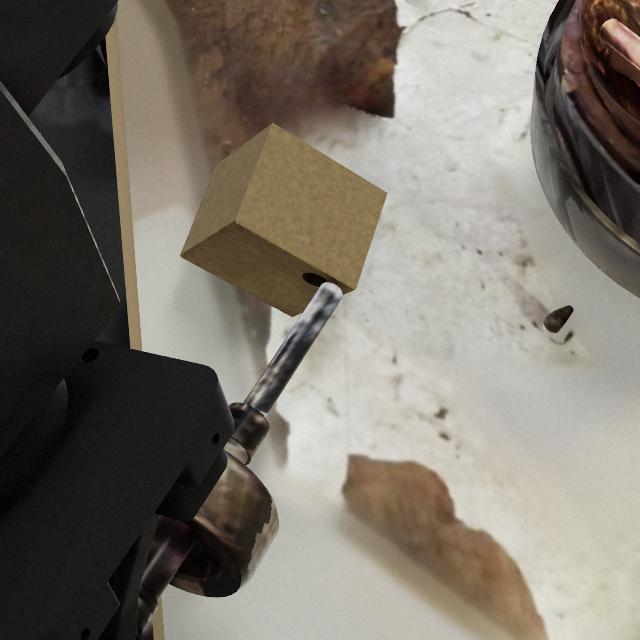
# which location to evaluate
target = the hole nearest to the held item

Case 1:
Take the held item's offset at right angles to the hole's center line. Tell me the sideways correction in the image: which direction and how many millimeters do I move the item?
Left, 6.4 mm
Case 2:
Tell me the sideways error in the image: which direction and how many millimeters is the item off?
Right, 6.4 mm
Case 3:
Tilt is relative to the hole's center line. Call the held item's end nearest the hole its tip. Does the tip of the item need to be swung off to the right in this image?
No.
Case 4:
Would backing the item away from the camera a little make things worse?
No
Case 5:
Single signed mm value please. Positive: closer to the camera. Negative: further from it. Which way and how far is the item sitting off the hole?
1.7
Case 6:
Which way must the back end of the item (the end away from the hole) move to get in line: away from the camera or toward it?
Away from the camera
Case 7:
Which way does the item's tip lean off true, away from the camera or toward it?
Away
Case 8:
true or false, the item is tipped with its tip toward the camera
false
